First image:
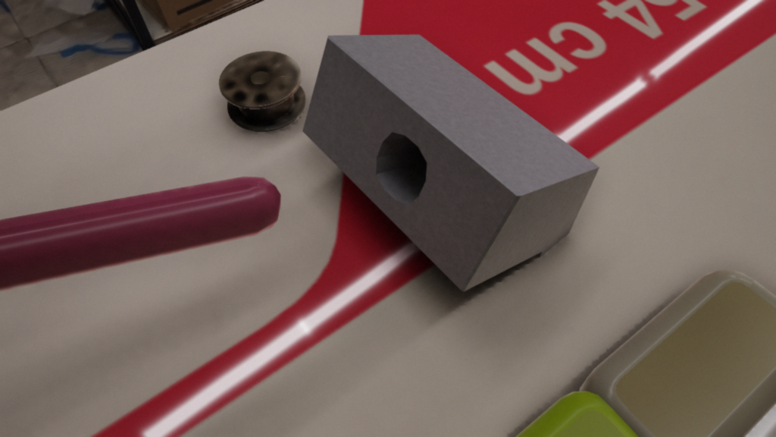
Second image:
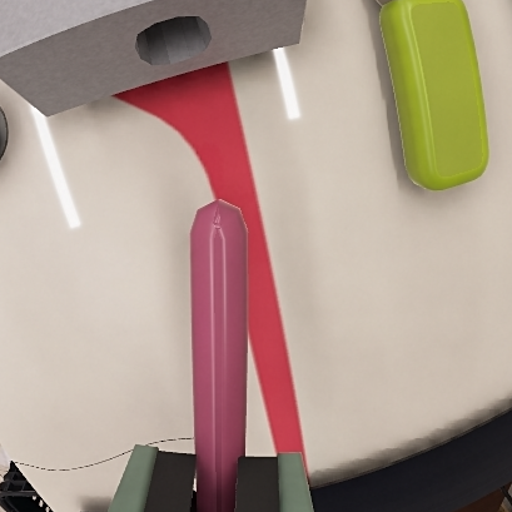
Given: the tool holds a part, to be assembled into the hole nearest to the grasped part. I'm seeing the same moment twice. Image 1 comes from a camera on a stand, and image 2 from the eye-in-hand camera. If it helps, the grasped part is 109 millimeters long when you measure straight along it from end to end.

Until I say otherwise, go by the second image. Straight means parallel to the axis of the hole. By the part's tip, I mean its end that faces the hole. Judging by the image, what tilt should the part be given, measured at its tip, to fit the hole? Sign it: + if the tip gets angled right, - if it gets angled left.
-14°

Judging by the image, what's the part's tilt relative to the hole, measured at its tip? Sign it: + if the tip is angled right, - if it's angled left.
14°

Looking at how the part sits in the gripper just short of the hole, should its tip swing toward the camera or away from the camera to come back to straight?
Its tip should swing 13° away from the camera.
